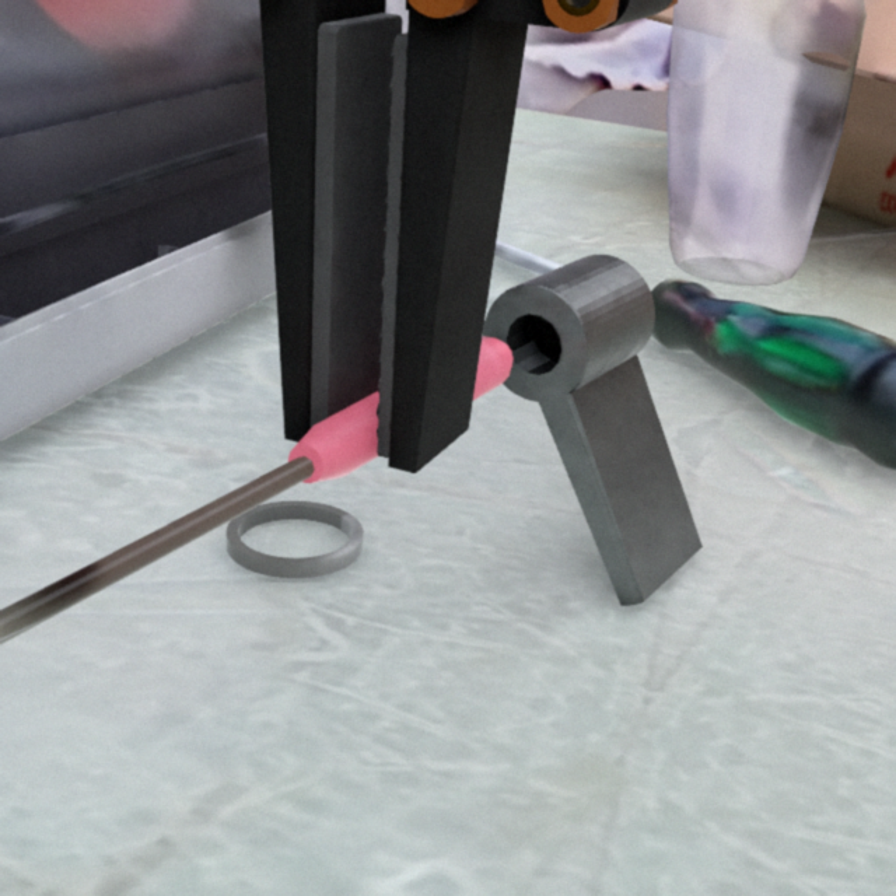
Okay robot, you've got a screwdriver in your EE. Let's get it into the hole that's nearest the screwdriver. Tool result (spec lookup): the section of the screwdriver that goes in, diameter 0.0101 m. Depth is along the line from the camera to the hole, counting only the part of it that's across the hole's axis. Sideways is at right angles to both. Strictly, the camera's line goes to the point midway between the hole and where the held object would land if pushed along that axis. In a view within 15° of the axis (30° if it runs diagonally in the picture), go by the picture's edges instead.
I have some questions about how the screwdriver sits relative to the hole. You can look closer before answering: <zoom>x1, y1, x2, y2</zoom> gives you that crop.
<zoom>430, 250, 590, 410</zoom>
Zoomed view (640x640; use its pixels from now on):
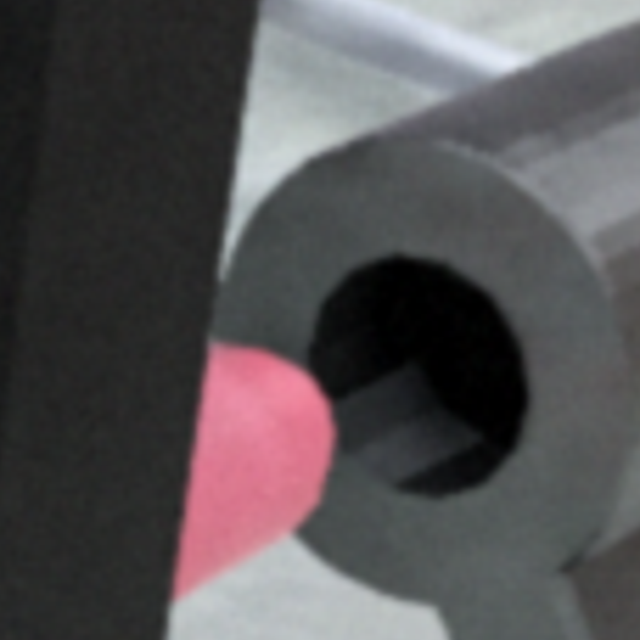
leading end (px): [268, 426]
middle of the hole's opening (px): [417, 377]
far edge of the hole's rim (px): [323, 424]
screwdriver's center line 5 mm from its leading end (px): [225, 449]
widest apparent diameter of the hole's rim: 252 px
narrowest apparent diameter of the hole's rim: 208 px
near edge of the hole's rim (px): [514, 329]
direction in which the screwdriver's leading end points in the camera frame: [0.44, -0.27, 0.86]
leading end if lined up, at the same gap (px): [257, 457]
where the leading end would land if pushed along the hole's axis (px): [428, 347]
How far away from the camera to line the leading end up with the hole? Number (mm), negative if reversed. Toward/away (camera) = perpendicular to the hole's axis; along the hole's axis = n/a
1
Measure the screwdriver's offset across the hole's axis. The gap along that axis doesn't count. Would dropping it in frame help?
Yes
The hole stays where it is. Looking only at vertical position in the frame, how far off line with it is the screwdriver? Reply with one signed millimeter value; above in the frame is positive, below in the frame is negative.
+1 mm
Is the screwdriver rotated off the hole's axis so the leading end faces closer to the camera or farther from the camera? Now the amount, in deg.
farther, 7°
